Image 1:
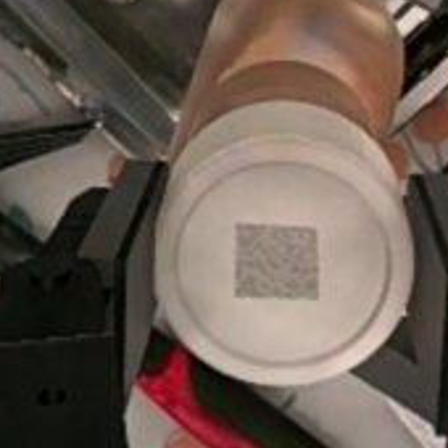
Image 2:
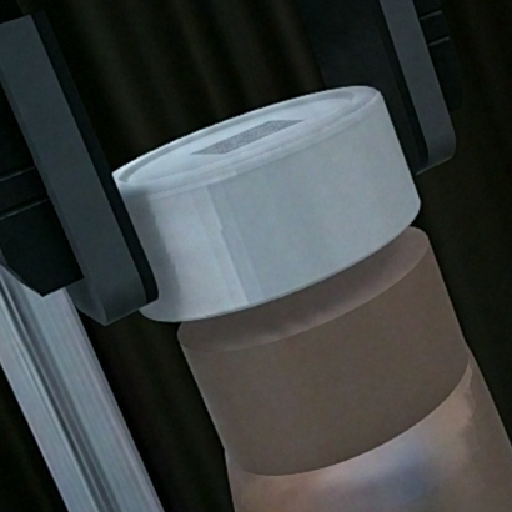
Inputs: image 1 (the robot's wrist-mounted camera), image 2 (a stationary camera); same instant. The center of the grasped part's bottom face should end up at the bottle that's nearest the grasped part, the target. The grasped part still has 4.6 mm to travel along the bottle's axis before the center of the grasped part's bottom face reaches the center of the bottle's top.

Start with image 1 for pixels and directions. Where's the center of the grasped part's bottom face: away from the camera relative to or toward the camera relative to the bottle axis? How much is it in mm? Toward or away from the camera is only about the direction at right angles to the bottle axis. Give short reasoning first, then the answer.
Image 1: leading end at [283, 216], bottle at [282, 188]
Image 2: leading end at [283, 250], bottle at [304, 281]
Let g be the gap along the axis, d the offset away from image 1's camera, and s the offset to the right in image 1
s ≈ 0.0 mm
In image 1 it looks 4.7 mm out along the axis: 0.38 g + 0.92 d = 4.7
In image 2 it looks 5.2 mm out along the axis: 0.95 g + 0.28 d - 0.12 s = 5.2
Solving: g = 4.5 mm, d = 3.2 mm
Final answer: 3.2 mm away
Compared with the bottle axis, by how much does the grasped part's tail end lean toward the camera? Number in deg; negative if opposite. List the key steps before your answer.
If it were straight, the grasped part would be seen about 24° from end-on
It's seen about 24° from end-on
Its tail end leans 24 - 24 = 0°
Final answer: 0
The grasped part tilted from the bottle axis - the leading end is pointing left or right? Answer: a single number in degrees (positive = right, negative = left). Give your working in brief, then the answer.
Leading end at [283, 216]
10 mm back along its center line: [282, 243]
If it were straight, that would be at [283, 242]
The difference has a component of 0.8 px left
At about 6.2 px/mm, that's 0.8 / 6.2 = 0.1 mm
Its tail end leans asin(0.1 / 10) = 1° that way, so its leading end points right
Final answer: 1
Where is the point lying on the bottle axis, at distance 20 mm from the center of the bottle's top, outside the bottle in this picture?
[283, 239]
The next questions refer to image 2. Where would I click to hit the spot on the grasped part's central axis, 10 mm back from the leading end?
[259, 186]
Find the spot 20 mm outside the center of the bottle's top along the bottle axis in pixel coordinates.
[254, 151]
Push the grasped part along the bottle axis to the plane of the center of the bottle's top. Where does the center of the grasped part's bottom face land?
[294, 279]
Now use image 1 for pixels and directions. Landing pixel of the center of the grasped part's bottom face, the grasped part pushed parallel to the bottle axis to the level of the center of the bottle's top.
[282, 205]
